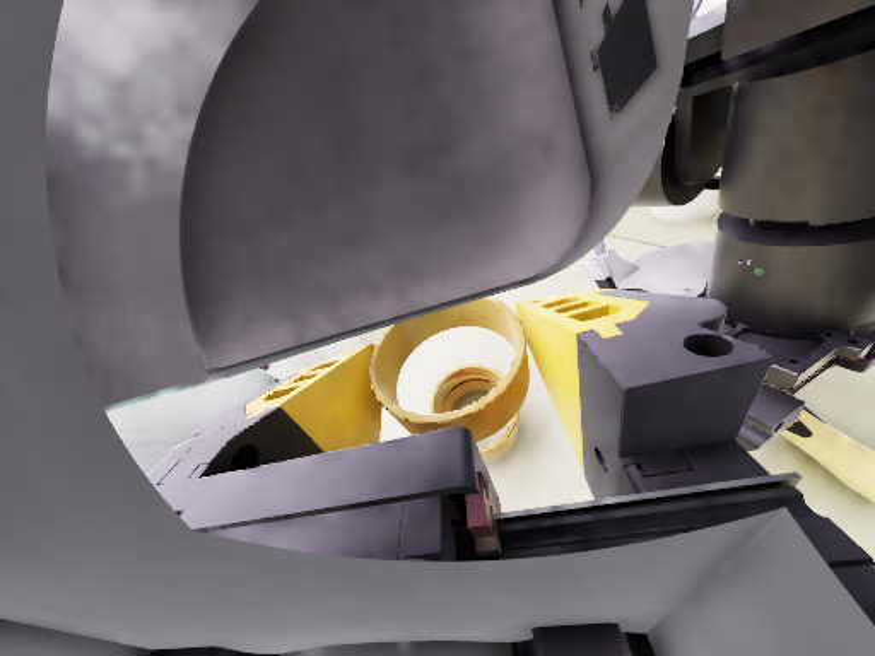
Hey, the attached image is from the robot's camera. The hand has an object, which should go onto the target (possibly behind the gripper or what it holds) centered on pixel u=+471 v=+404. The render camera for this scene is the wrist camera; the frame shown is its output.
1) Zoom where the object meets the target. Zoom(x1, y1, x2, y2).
zoom(300, 280, 610, 590)
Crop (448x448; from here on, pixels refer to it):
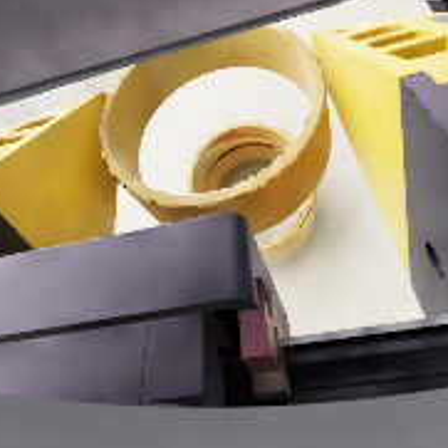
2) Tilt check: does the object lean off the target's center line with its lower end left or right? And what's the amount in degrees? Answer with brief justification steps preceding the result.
Lower end at [224, 136]
20 mm back along its center line: [207, 100]
If it were straight, that would be at [208, 109]
The difference has a component of 1.2 px left
At about 3.26 px/mm, that's 1.2 / 3.26 = 0.4 mm
Its back end leans asin(0.4 / 20) = 1° that way, so its lower end points right
Final answer: Right, 1 degree
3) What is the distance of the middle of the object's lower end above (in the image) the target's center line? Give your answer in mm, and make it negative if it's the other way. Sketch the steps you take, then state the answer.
Lower end at [224, 136], target at [247, 180]
Gap along the axis ≈ 81.1 mm
Pushed straight on, it lands at [263, 198]
Its miss has a component of 19.4 px down in the image
Scale that way ≈ 1.95 px/mm
Offset = 19.4 / 1.95 = 9.9 mm
Final answer: -9.9
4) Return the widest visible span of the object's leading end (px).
206 px
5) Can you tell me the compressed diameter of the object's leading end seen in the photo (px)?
172 px
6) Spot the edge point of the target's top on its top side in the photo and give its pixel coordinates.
[242, 121]
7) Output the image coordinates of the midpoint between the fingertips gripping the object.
[206, 77]
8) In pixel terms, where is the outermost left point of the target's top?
[185, 186]
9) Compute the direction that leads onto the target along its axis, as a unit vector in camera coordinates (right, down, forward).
[0.30, 0.53, 0.79]
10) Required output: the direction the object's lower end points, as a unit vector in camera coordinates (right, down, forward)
[0.31, 0.66, 0.68]
